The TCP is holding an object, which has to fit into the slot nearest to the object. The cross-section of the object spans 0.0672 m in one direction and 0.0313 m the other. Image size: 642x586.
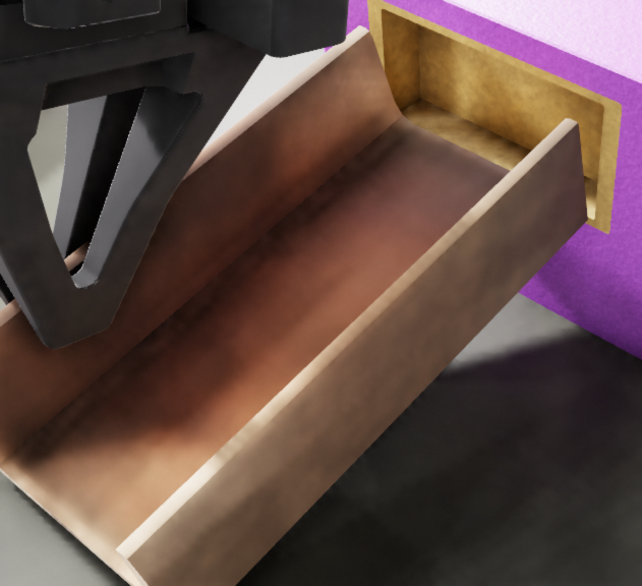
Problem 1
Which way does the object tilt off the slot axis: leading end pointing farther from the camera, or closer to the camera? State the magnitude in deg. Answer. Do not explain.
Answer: Closer, 9°
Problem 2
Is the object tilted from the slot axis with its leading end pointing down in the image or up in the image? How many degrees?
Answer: Up, 8°
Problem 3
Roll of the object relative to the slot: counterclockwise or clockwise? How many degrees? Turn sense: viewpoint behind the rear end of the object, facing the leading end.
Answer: Counterclockwise, 1°
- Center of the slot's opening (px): (485, 112)
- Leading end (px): (471, 121)
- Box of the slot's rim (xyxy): [380, 7, 604, 220]
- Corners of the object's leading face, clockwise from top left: (358, 24), (578, 122), (588, 221), (384, 120)
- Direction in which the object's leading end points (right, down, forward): [0.62, -0.64, 0.45]
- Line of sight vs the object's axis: 59°
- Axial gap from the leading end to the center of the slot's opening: 6 mm
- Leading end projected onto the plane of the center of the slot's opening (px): (486, 112)
